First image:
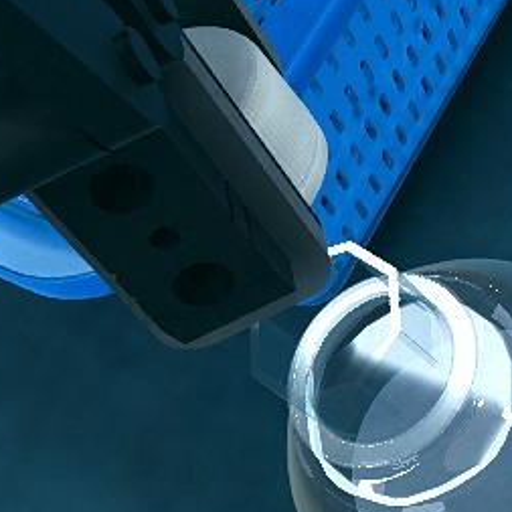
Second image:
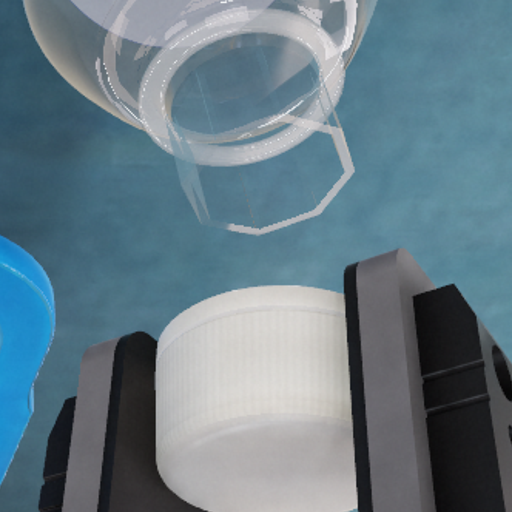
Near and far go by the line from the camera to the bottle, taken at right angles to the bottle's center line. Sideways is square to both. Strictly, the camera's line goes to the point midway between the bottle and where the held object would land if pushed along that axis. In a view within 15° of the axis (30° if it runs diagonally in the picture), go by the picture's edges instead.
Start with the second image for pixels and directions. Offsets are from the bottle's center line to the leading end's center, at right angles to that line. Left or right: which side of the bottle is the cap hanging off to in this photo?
left
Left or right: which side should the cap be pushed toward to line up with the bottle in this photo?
right
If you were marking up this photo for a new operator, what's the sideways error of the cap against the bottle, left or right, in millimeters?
Left, 5.3 mm
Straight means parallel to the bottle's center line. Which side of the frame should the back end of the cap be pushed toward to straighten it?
Right
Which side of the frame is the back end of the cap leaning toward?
Left
